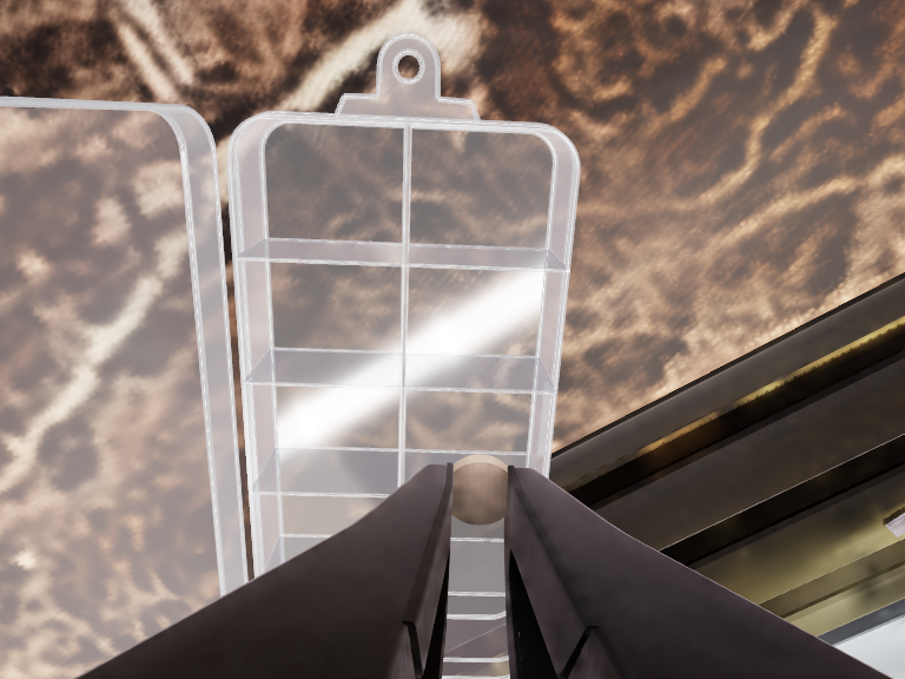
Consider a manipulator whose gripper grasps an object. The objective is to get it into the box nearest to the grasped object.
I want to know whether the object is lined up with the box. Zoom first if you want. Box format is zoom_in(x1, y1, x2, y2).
zoom_in(300, 270, 620, 590)
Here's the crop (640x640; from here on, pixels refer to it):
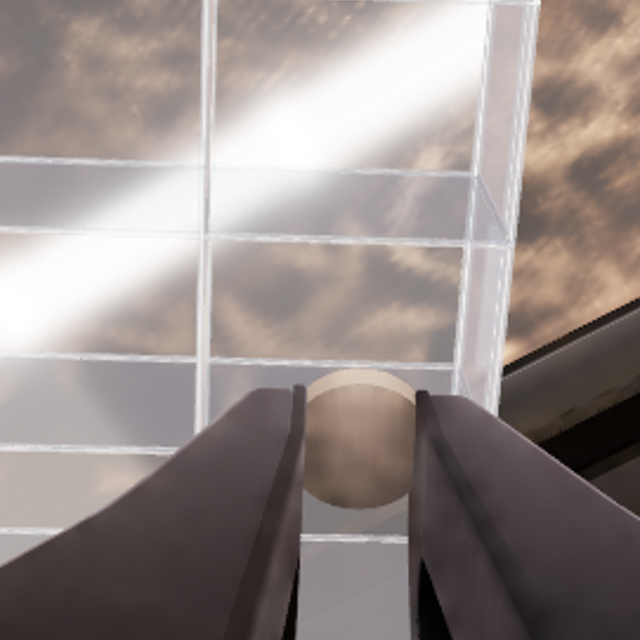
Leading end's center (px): [357, 423]
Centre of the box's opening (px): [349, 350]
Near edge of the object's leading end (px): [350, 361]
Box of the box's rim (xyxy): [201, 239, 506, 454]
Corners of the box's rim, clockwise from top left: [205, 239], [506, 247], [485, 454], [201, 447]
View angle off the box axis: 29°
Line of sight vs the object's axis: 33°
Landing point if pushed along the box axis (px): [343, 299]
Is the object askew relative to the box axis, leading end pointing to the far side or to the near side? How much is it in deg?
Near side, 1°
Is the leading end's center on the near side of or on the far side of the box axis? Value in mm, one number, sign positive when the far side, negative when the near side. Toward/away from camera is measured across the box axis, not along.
-5.9
